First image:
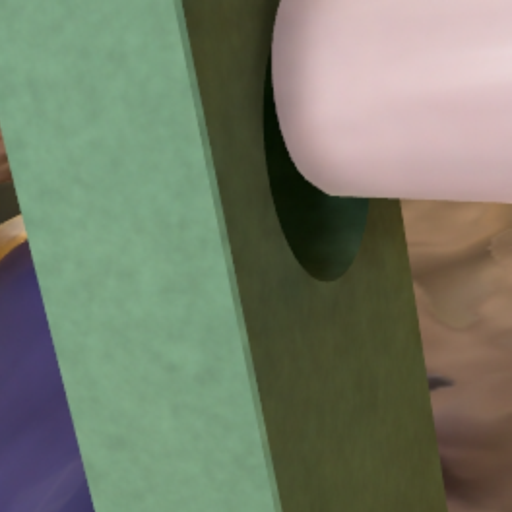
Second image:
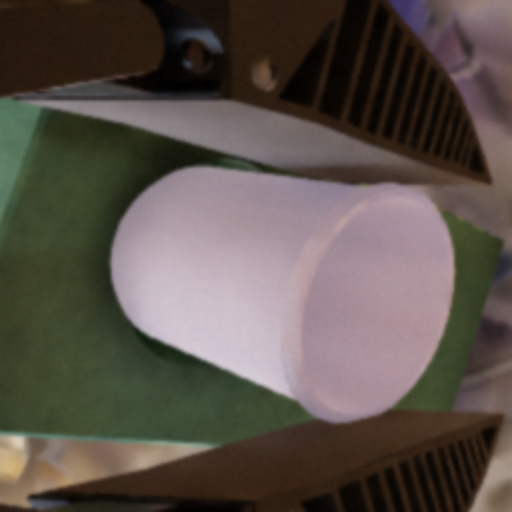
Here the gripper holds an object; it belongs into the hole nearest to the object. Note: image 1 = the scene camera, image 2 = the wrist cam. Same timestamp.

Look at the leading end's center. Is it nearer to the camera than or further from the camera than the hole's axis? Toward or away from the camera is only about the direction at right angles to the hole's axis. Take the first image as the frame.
Nearer

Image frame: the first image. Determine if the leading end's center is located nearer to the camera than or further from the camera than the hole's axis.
Nearer
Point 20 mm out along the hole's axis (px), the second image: (317, 290)
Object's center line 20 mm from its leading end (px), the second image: (288, 280)
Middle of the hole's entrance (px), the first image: (322, 141)
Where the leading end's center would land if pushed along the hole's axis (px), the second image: (182, 251)
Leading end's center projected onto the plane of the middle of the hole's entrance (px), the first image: (312, 82)
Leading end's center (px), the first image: (315, 81)
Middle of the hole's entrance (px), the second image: (217, 264)

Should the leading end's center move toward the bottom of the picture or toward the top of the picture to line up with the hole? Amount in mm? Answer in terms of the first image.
8.0 mm down

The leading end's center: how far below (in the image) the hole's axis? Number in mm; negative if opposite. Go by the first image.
-8.0
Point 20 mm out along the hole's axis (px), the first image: (476, 123)
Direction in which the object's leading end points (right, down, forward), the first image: [-0.81, 0.02, 0.59]
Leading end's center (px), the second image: (184, 252)
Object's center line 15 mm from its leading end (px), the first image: (430, 66)

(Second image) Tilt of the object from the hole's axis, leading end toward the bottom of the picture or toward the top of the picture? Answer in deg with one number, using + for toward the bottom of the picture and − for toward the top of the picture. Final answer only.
-1
